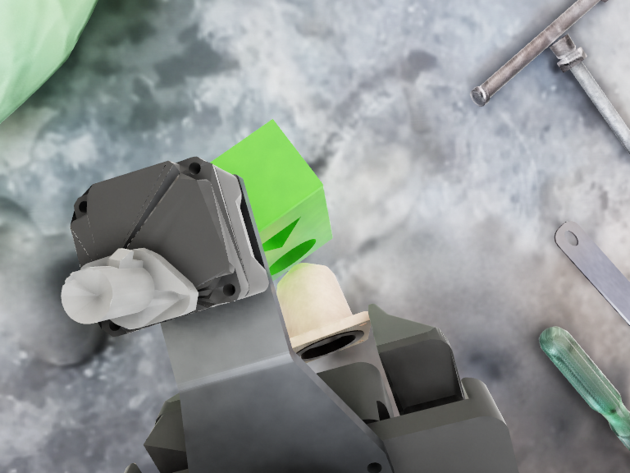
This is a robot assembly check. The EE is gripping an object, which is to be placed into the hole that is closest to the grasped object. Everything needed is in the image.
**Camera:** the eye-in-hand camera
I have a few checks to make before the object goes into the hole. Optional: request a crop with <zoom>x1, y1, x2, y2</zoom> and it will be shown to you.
<zoom>230, 200, 410, 380</zoom>
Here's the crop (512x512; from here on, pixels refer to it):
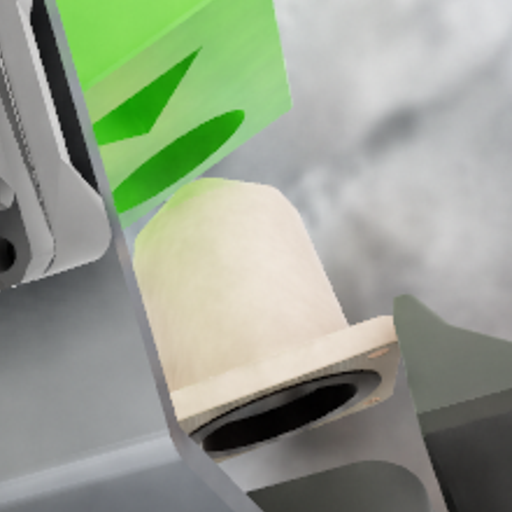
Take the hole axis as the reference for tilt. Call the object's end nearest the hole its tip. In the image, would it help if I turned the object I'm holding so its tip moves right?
No
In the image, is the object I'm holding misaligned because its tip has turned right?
Yes
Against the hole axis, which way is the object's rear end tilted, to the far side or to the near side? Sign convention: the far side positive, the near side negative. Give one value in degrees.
-13
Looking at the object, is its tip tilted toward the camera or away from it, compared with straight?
away
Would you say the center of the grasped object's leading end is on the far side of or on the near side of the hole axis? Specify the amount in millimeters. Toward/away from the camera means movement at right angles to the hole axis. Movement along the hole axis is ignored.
Near side, 8.9 mm
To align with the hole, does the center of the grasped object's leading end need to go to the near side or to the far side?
Far side
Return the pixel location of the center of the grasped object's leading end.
x=197, y=190
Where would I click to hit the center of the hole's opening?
x=174, y=163
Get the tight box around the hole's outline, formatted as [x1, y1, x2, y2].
[101, 110, 245, 216]
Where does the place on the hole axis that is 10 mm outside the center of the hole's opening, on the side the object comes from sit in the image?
x=204, y=207
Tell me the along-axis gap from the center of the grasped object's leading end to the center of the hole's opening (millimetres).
8.2 mm
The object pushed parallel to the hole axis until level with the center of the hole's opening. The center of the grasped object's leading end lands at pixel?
x=170, y=153
